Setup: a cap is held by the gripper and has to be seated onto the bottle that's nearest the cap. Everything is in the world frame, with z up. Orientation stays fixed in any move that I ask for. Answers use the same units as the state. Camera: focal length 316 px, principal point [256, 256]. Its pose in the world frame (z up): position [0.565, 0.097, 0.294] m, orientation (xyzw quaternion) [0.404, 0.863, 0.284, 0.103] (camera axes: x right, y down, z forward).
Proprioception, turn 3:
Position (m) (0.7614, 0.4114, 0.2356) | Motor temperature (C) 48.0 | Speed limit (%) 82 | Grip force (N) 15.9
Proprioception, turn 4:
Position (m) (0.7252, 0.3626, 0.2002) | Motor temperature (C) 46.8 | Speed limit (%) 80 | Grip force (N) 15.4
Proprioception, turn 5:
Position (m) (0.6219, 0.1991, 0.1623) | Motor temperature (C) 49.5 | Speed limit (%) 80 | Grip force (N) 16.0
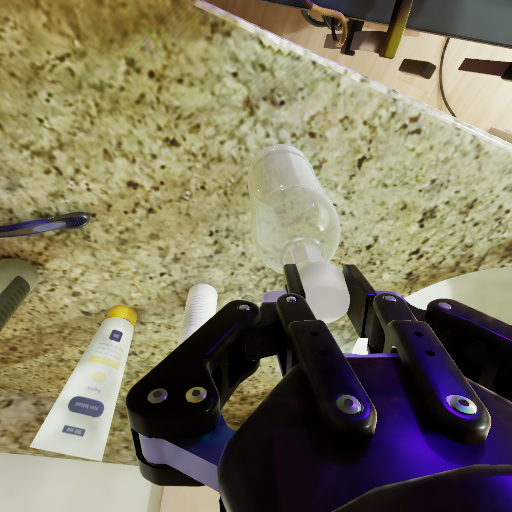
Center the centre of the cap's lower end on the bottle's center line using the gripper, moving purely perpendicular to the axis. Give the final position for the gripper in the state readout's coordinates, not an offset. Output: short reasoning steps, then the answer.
Now at (0.6219, 0.1991, 0.1623)
Move by (0.0023, -0.0044, 0.0000)
x: 0.6219 + 0.0023 = 0.6242
y: 0.1991 - 0.0044 = 0.1947
z: 0.1623 + 0.0000 = 0.1623
=> (0.6242, 0.1947, 0.1623)
